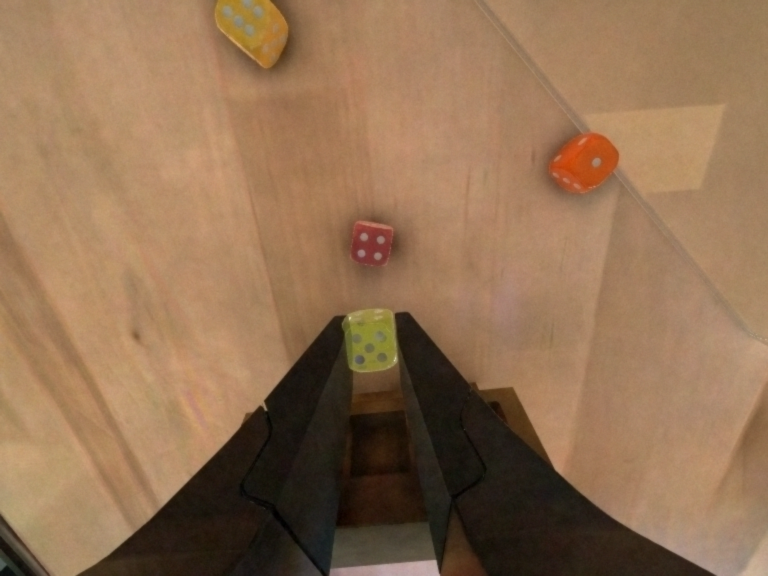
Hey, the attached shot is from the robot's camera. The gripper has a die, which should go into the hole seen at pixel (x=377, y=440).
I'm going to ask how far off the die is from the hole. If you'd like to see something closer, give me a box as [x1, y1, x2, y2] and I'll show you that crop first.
[290, 280, 540, 530]
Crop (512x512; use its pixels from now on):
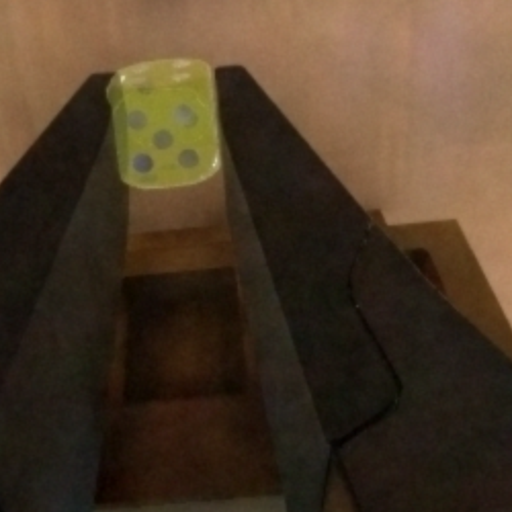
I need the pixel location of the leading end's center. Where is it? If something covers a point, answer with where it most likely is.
(171,165)
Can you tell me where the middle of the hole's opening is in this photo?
(178,329)
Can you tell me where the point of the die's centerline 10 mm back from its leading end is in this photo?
(162,98)
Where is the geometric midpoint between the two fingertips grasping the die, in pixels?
(168,101)
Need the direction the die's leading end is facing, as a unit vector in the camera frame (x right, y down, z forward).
[0.11, 0.98, 0.19]
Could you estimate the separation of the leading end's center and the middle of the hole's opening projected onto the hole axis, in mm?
19.3
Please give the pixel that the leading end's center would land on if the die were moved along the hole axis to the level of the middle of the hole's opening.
(185,249)
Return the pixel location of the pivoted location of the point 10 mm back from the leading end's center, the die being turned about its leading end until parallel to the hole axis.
(162,113)
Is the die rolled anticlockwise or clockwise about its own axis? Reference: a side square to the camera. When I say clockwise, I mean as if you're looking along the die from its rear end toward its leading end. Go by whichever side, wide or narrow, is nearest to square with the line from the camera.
Clockwise
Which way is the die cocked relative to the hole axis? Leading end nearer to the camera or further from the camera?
Nearer
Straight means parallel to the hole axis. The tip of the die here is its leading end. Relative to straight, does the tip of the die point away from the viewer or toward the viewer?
toward
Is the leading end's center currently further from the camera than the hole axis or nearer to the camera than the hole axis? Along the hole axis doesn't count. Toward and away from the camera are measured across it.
Further
